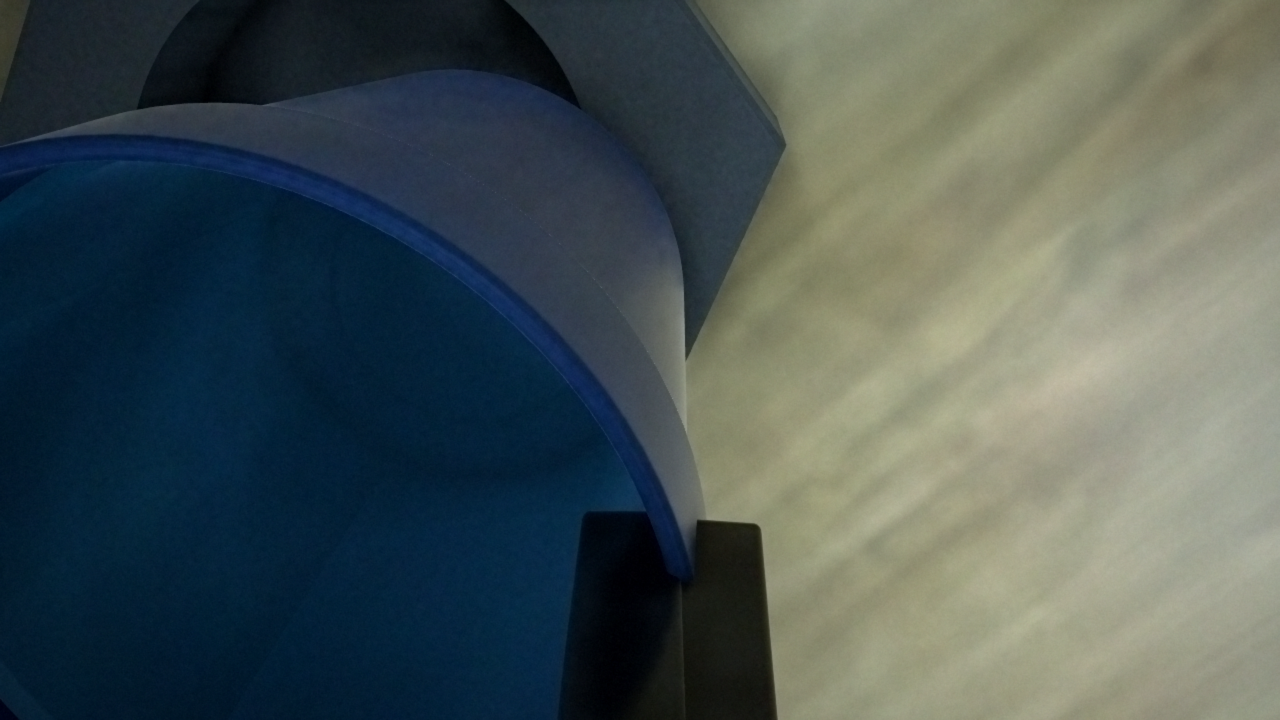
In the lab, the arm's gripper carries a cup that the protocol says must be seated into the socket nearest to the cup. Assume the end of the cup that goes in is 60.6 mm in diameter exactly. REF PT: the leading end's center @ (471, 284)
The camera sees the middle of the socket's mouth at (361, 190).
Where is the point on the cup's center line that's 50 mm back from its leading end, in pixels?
(343, 452)

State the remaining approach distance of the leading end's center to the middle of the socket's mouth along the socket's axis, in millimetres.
6.3 mm

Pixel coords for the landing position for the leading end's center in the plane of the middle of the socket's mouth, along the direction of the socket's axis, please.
(480, 274)

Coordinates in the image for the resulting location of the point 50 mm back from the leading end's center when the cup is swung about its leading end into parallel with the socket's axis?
(375, 396)

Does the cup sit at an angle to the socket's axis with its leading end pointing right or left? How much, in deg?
Right, 4°

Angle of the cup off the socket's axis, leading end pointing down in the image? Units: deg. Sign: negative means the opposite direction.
-7

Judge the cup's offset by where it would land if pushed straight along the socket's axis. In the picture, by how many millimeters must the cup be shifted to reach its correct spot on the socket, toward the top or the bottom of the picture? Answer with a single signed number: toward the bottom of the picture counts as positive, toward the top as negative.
-11.1 mm

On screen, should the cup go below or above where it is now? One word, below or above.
above
